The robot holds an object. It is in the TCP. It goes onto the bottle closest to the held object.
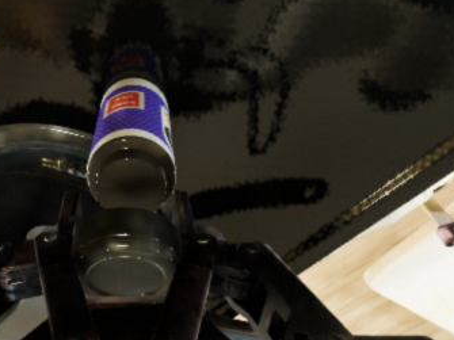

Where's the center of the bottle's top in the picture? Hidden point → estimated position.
(131, 191)
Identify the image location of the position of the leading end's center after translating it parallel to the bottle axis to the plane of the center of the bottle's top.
(129, 194)
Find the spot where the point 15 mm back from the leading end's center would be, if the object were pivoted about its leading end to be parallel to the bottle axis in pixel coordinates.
(126, 266)
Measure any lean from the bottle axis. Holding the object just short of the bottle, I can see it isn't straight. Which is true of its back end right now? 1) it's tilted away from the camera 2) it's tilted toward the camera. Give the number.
1
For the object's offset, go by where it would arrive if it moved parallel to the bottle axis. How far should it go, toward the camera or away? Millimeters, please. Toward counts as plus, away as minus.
+2 mm
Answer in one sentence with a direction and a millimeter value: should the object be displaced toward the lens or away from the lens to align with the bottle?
It should be displaced 2 mm toward the lens.
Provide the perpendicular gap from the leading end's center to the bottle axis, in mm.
2 mm
